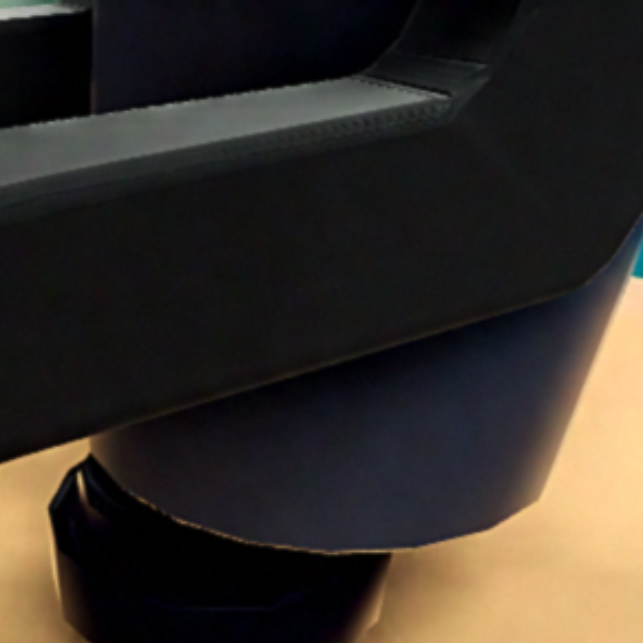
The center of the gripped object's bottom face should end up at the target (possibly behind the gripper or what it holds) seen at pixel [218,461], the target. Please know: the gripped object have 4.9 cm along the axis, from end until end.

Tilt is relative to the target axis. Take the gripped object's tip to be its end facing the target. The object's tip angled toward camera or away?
toward

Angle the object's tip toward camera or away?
away

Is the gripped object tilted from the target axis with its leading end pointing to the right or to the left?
Left

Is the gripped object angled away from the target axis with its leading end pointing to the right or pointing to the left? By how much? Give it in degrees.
Left, 3°
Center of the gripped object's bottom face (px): (304, 434)
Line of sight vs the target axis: 59°
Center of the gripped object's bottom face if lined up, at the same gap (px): (219, 441)
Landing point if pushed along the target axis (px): (302, 454)
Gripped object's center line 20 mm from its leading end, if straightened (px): (344, 116)
